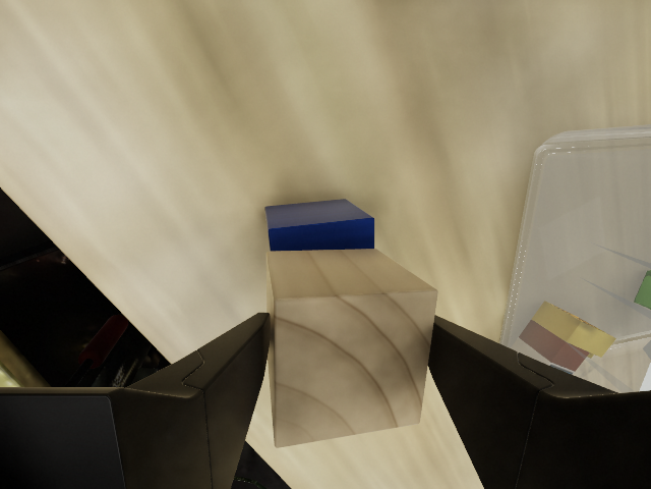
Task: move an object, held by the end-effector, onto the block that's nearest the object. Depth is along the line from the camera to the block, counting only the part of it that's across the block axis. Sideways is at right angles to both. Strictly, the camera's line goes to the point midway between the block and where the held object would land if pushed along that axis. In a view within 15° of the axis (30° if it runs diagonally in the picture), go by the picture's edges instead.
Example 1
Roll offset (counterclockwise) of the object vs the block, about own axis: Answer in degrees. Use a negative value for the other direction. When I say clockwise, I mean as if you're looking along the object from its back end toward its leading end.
-6
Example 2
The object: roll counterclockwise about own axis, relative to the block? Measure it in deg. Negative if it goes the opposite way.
-6
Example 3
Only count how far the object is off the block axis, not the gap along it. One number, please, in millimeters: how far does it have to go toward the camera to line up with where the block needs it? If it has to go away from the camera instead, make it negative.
+7.3 mm
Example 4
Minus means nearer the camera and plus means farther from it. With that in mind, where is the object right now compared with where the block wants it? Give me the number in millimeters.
+7.3 mm
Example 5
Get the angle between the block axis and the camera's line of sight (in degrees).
28°
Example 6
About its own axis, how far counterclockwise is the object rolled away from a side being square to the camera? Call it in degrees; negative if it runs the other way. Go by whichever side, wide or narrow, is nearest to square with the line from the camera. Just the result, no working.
-27
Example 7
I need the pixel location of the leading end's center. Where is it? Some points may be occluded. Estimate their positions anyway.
[322, 301]
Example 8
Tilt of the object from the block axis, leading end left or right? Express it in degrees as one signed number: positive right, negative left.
-2
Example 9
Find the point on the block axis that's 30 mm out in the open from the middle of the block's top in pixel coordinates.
[342, 304]
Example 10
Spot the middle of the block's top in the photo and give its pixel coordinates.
[326, 273]
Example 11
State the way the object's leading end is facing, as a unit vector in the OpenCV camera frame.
[-0.23, -0.25, 0.94]
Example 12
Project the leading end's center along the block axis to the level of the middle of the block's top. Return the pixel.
[317, 291]
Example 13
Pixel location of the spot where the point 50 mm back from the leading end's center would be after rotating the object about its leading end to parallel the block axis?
[353, 379]
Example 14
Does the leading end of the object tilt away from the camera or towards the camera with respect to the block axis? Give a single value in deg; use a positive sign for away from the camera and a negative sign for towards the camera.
4
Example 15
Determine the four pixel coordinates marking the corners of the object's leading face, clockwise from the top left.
[266, 250], [377, 248], [369, 345], [267, 355]
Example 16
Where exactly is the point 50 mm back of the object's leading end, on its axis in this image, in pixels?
[356, 369]
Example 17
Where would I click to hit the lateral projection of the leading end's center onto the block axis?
[331, 282]
